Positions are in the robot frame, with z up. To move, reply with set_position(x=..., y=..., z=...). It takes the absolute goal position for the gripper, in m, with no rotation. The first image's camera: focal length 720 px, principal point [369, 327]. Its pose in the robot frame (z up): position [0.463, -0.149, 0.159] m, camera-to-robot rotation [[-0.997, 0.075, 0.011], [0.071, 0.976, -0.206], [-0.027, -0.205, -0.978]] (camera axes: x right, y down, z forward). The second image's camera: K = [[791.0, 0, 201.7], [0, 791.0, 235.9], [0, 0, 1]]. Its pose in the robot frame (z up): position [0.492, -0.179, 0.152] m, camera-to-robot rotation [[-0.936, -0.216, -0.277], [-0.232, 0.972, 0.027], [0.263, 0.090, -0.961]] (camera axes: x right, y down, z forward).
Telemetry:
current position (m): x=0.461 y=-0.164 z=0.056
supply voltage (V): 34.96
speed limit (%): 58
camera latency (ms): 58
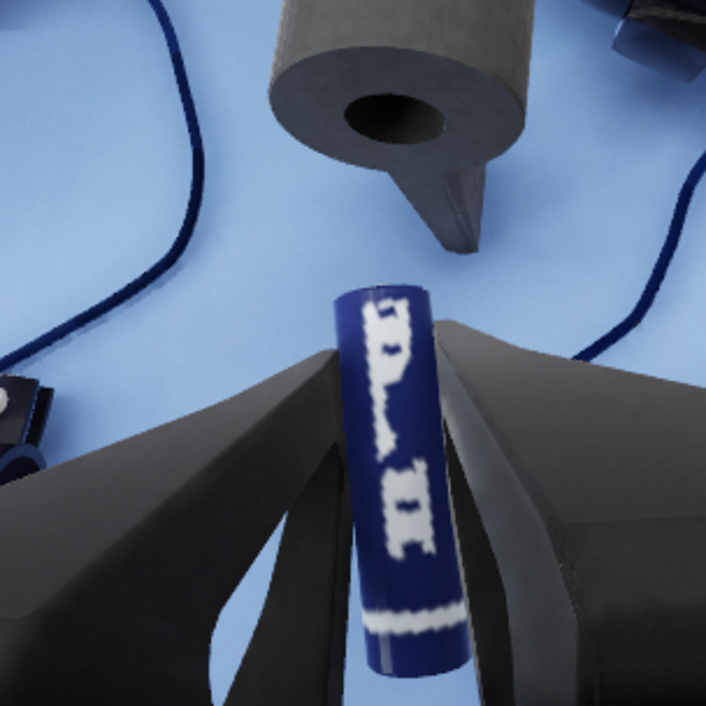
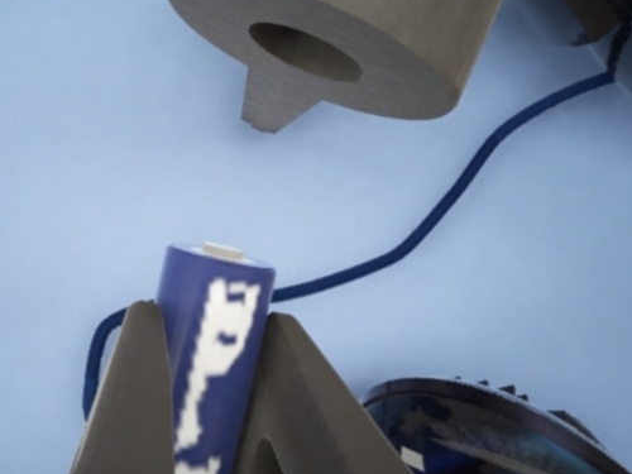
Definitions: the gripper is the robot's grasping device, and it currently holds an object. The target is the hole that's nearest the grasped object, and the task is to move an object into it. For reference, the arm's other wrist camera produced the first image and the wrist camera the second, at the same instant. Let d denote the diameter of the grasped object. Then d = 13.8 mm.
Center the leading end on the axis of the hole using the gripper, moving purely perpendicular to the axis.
set_position(x=0.462, y=-0.164, z=0.057)
